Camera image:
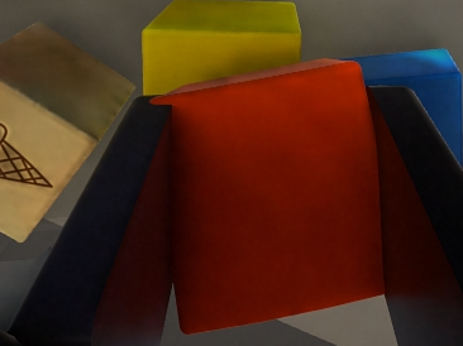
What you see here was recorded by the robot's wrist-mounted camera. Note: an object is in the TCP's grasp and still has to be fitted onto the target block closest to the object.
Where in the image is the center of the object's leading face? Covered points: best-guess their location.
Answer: x=269, y=152
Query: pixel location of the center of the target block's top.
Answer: x=220, y=104
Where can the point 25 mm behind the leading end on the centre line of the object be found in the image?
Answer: x=266, y=186
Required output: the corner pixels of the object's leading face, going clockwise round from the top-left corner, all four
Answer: x=179, y=85, x=329, y=57, x=361, y=220, x=205, y=253
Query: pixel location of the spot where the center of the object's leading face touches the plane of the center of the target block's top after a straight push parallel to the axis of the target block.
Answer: x=269, y=132
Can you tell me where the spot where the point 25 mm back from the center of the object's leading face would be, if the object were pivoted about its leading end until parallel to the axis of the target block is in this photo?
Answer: x=267, y=252
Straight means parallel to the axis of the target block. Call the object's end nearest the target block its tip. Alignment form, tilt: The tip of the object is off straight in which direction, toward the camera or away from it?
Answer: The tip is off straight by 21.0° away from the camera.
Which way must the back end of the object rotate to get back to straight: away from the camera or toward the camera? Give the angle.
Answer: Away from the camera, 21.0°
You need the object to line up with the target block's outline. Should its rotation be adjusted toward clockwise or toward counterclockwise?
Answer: It should be adjusted toward clockwise.
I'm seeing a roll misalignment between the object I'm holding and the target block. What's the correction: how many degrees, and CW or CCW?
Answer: 12.4° CW
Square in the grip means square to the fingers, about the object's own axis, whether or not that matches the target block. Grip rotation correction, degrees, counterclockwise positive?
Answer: -9.7°
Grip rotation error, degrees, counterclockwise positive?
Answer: +9.7°
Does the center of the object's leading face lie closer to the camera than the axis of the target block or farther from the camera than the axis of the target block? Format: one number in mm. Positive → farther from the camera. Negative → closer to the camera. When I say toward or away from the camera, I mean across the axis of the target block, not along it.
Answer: 4.8
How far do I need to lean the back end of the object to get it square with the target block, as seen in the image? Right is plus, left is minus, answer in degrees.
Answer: 2.8°
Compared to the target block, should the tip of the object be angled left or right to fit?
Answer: Left.
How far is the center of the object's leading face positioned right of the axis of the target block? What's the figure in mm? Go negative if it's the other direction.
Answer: 10.3
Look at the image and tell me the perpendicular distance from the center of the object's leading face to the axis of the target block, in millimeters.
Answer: 11.4 mm
